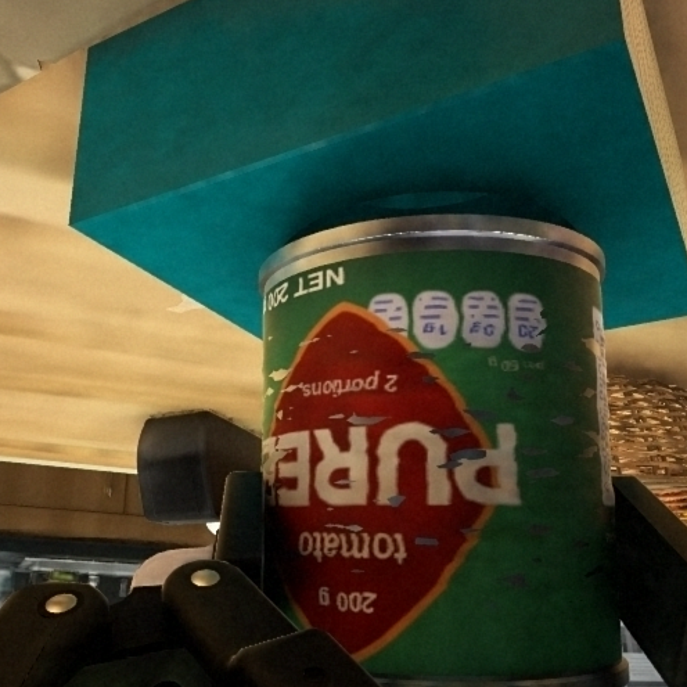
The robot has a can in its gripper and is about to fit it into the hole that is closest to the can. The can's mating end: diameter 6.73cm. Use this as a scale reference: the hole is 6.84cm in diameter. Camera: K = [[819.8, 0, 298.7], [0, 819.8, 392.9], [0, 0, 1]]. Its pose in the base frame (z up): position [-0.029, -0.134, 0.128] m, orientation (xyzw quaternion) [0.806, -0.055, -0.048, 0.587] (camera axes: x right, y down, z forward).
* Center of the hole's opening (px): [425, 273]
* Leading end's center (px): [426, 275]
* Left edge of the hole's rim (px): [277, 282]
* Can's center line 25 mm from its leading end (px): [428, 398]
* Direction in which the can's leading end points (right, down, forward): [0.01, -0.99, 0.16]
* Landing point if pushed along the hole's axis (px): [424, 233]
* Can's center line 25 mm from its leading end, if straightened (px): [430, 394]

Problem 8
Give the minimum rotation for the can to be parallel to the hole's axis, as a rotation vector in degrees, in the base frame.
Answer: [-9, 1, 0]

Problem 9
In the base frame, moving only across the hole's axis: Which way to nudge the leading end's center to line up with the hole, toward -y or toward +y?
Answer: -y

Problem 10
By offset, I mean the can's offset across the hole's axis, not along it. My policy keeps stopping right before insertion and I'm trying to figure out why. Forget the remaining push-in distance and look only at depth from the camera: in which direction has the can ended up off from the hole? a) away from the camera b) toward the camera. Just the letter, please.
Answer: b

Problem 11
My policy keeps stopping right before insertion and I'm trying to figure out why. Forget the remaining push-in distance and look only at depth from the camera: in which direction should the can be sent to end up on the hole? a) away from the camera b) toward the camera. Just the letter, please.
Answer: a

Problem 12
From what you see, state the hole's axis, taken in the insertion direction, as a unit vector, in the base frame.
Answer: [0.00, 0.00, -1.00]

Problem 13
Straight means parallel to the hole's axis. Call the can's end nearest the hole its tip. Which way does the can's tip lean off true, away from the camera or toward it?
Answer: Toward

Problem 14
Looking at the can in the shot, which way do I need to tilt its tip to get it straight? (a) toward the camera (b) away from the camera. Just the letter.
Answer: b

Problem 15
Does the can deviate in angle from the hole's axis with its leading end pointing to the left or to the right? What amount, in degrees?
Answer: Right, 1°

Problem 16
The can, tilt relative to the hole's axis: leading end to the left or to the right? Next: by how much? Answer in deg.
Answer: Right, 1°
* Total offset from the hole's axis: 18.6 mm
